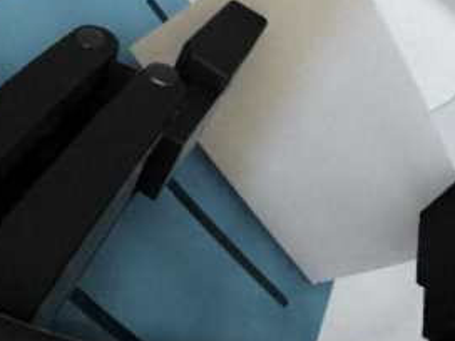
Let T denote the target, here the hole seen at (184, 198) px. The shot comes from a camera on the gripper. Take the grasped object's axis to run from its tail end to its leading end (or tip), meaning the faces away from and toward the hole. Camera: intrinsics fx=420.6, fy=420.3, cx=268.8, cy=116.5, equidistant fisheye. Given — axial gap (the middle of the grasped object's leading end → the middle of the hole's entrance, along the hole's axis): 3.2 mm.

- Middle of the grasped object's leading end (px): (232, 184)
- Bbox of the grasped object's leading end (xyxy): [129, 48, 312, 283]
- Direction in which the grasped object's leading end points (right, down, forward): [-0.82, 0.36, 0.46]
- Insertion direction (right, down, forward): [-0.76, 0.35, 0.55]
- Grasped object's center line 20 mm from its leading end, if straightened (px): (305, 158)
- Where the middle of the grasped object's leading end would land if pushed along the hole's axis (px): (222, 188)
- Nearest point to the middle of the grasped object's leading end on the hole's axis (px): (194, 194)

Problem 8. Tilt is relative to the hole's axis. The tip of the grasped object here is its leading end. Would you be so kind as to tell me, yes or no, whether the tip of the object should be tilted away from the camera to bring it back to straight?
Yes

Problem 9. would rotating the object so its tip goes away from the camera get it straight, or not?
yes

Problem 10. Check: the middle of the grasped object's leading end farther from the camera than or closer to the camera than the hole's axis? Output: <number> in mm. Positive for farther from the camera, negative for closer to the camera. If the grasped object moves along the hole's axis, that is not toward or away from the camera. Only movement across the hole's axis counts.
12

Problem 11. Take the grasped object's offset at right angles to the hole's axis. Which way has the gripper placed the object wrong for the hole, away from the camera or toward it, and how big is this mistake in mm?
Away from the camera, 12 mm.

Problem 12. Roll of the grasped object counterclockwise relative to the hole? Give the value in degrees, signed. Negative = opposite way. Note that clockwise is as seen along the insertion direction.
1
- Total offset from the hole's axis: 12 mm
